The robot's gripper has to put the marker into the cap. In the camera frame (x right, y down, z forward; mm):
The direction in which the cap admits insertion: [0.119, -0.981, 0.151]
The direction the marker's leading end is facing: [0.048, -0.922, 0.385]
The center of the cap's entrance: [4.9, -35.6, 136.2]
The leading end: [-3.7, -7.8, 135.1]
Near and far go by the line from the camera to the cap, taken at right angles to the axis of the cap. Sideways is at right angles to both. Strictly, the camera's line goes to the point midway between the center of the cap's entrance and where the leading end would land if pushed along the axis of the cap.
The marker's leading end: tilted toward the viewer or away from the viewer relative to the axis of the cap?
away
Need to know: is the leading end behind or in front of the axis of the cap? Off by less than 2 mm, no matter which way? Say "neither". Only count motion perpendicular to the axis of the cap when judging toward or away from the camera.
behind
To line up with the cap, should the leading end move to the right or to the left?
right
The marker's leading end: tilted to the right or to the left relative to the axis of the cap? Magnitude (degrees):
3 deg left
